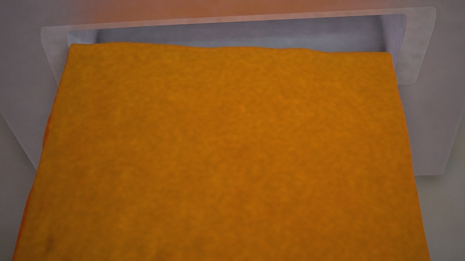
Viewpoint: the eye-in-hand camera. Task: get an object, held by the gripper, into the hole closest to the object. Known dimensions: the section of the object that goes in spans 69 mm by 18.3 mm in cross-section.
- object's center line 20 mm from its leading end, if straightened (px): (222, 148)
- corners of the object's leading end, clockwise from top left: (62, 35), (391, 49), (373, 104), (77, 92)
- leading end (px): (226, 72)
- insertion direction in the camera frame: [0.02, -0.77, 0.64]
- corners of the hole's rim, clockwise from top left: (58, 28), (407, 13), (395, 80), (85, 91)
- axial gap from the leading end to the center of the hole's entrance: 1.0 mm
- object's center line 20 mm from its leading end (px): (222, 148)
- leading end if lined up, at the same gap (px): (233, 58)
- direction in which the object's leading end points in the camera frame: [0.02, -0.77, 0.64]
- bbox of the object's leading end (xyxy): [62, 35, 391, 104]

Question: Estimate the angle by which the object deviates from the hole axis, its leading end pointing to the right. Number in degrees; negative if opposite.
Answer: 0

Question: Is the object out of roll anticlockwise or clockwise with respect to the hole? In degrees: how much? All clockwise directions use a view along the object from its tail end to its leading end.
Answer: 7 degrees clockwise

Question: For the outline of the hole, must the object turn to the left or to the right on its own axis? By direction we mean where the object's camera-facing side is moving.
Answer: left

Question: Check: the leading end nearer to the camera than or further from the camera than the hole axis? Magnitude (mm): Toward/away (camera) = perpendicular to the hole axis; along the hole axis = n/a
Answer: 4.3 mm further

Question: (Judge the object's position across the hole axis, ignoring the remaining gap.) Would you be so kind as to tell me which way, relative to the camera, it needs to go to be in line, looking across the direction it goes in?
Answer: Toward the camera
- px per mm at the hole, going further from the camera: 3.2
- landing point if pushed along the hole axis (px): (226, 68)
